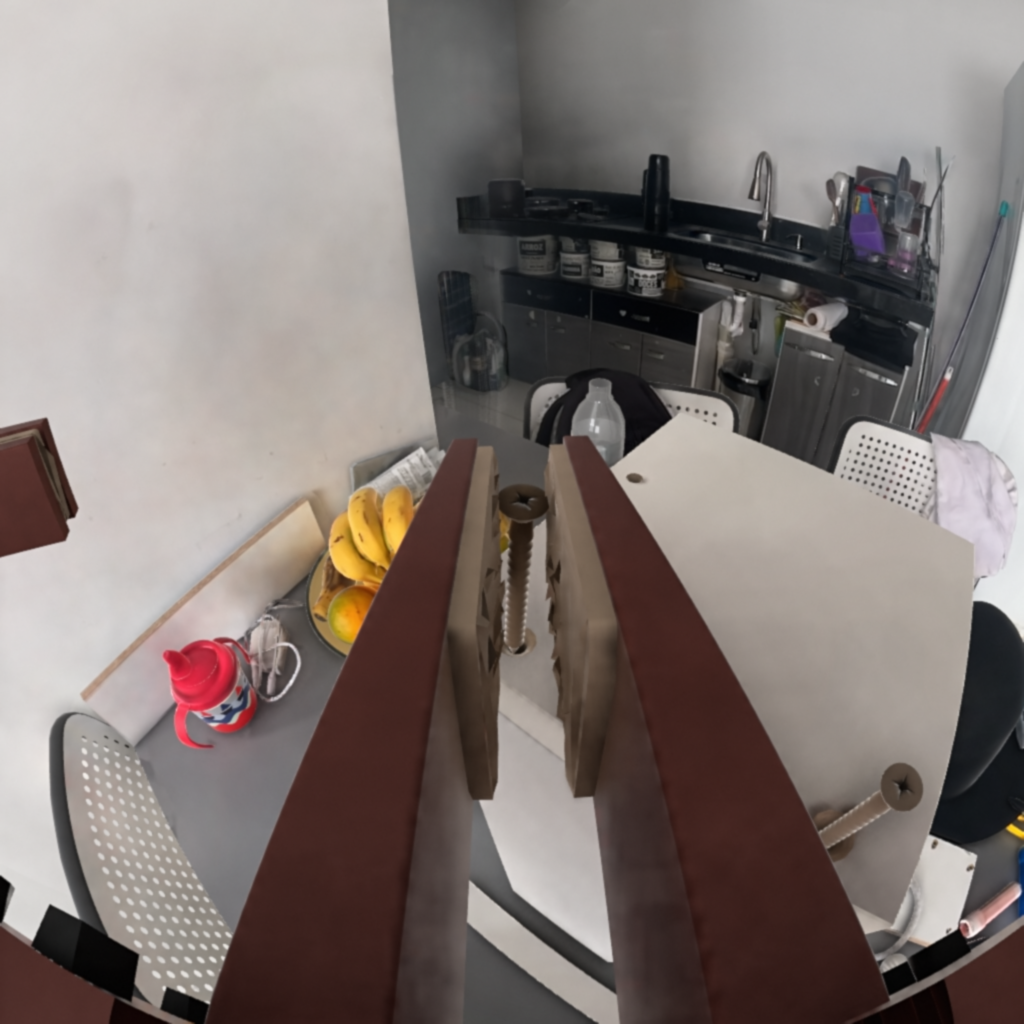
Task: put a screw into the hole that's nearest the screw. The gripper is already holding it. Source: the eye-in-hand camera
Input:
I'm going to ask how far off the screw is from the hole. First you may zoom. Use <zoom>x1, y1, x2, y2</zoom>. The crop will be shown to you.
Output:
<zoom>410, 530, 600, 720</zoom>
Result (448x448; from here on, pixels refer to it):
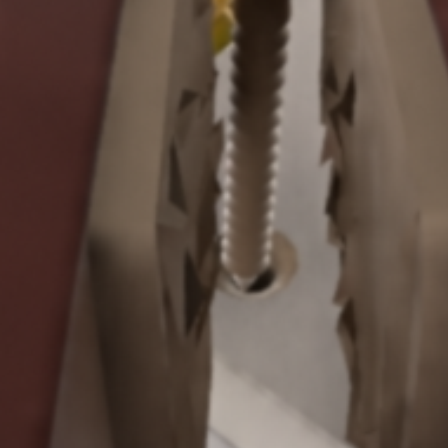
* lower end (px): (243, 294)
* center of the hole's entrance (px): (252, 261)
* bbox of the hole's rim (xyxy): [213, 230, 291, 293]
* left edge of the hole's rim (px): (212, 264)
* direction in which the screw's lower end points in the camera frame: [-0.04, 0.77, 0.64]
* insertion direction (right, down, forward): [0.05, 0.77, 0.64]
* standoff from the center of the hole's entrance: 2.8 mm
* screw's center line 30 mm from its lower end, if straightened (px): (219, 11)
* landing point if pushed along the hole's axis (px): (245, 313)

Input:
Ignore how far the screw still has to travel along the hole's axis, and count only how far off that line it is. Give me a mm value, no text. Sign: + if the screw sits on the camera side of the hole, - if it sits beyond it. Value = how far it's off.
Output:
5.1

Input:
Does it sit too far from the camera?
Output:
No.

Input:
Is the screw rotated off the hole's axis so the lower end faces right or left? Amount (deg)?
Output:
left, 4.9°

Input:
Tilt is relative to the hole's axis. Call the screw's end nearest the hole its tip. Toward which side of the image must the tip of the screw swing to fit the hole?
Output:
Right
